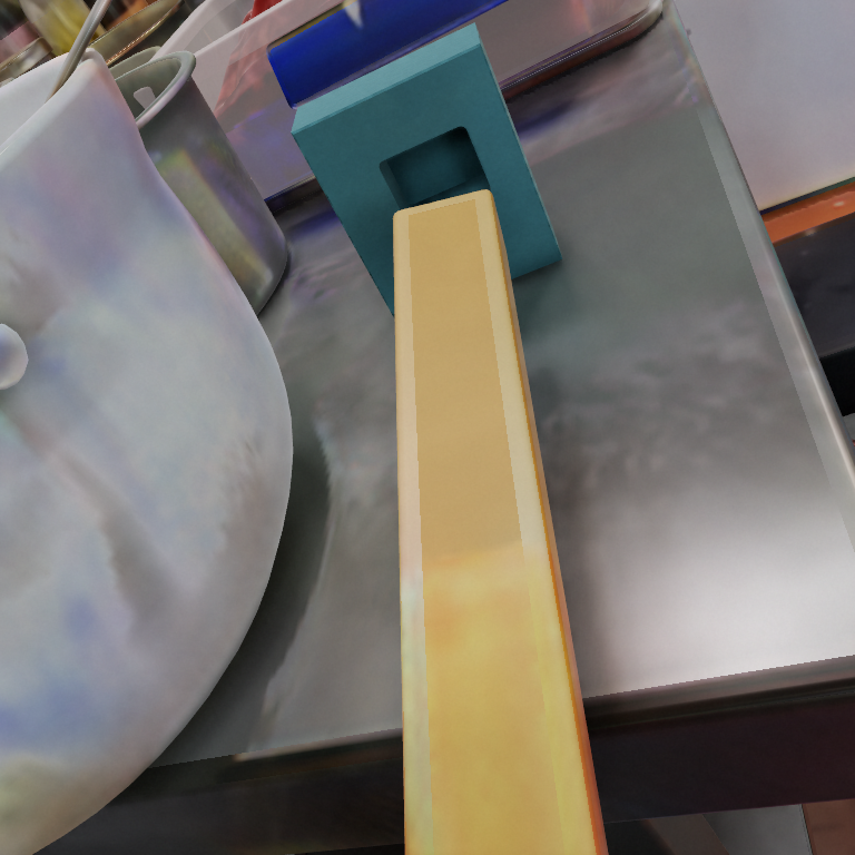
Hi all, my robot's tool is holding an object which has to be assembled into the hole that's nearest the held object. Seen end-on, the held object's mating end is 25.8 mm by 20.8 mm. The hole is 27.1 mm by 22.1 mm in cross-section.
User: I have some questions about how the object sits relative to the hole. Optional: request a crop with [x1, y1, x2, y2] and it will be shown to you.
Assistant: [250, 0, 770, 520]
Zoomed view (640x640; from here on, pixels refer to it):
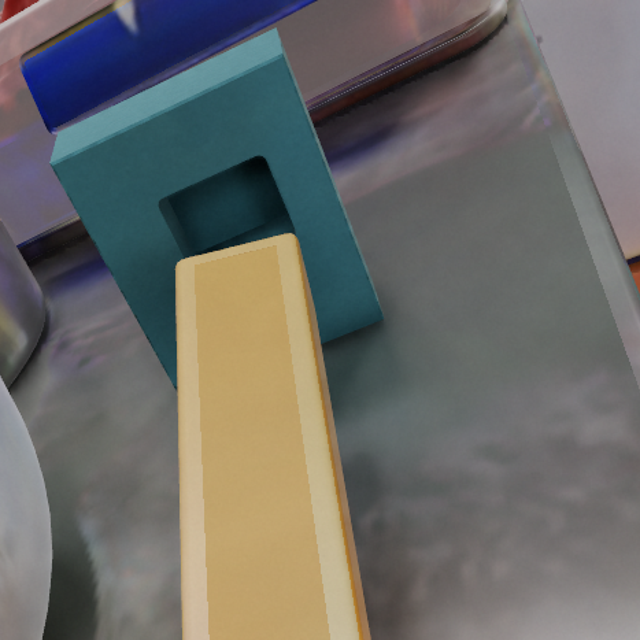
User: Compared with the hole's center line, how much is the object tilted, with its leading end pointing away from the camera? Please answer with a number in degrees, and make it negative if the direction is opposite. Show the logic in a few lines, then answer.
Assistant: If it were straight, the object would be seen about 27° from end-on
It's seen about 35° from end-on
Its back end leans 35 - 27 = 8° farther from the camera, so its leading end points closer to the camera
Answer: -8
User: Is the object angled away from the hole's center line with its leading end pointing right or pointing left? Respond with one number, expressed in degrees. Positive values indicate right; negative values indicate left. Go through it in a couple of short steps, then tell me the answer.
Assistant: Leading end at (245, 283)
50 mm back along its center line: (261, 449)
If it were straight, that would be at (259, 416)
The difference has a component of 0.2 px right
At about 5.71 px/mm, that's 0.2 / 5.71 = 0.0 mm
Its back end leans asin(0.0 / 50) = 0° that way
Answer: 0
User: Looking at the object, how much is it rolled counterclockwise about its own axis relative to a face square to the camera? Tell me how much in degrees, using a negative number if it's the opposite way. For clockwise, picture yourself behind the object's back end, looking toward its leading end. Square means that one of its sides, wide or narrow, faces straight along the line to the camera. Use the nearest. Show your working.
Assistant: Across its leading end, its midline runs from (187, 298) to (304, 269)
Square to the camera, that would run from (185, 290) to (305, 277)
So it's rolled about 9° counterclockwise
Answer: 9
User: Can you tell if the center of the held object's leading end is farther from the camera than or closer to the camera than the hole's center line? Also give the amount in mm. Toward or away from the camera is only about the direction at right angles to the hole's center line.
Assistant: 0.0 mm
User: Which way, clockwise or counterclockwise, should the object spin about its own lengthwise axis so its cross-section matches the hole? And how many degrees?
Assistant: 9° counterclockwise
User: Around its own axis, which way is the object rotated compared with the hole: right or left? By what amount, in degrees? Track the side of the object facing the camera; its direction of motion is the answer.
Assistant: 9° right
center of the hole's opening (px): (227, 219)
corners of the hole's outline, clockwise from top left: (155, 201), (263, 152), (298, 237), (195, 280)
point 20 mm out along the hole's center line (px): (230, 256)
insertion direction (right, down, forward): [-0.03, -0.64, 0.77]
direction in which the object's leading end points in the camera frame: [-0.04, -0.75, 0.66]
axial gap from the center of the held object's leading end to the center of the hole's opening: 33.7 mm
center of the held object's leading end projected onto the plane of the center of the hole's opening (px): (239, 218)
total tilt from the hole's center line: 9°
